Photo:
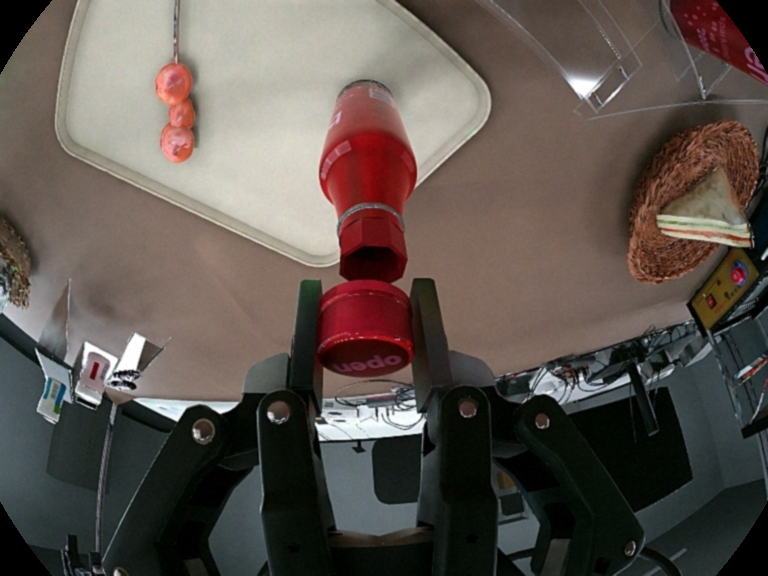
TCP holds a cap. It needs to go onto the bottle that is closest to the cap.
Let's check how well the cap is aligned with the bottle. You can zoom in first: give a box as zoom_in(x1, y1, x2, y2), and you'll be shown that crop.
zoom_in(290, 220, 460, 390)
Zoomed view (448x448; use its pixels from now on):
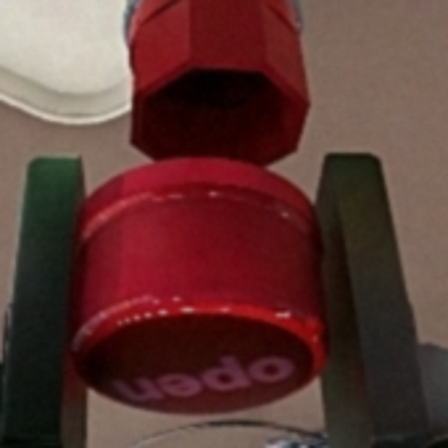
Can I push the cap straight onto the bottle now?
No. Move the cap 3.2 mm right and 2.0 mm closer to the camera. Then guide it straight on.
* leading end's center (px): (196, 239)
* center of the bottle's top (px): (218, 124)
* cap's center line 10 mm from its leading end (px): (198, 312)
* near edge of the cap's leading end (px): (191, 156)
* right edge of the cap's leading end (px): (320, 234)
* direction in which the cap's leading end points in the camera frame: [-0.05, -0.77, 0.64]
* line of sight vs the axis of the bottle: 48°
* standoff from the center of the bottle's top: 16.3 mm
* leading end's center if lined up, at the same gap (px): (224, 228)
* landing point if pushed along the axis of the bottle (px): (193, 135)
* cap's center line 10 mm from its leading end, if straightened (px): (199, 313)
